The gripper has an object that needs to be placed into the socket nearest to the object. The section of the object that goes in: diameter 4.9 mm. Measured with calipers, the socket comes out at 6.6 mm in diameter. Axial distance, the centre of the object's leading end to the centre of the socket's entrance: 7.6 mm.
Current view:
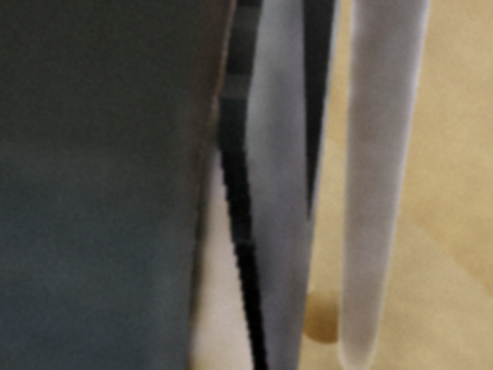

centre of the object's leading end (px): [356, 357]
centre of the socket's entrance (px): [327, 315]
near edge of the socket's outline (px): [324, 343]
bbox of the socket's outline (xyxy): [296, 288, 357, 343]
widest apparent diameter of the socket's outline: 62 px
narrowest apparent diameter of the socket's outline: 55 px
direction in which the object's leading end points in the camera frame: [-0.03, 0.58, 0.81]
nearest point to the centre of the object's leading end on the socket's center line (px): [329, 276]
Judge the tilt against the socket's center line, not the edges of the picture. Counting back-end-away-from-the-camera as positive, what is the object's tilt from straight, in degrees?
-12 degrees
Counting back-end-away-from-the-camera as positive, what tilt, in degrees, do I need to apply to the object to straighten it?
12 degrees
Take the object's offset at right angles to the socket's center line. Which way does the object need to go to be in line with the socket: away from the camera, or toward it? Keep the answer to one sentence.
It needs to go away from the camera.
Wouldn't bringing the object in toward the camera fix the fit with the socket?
No
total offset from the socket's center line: 10 mm
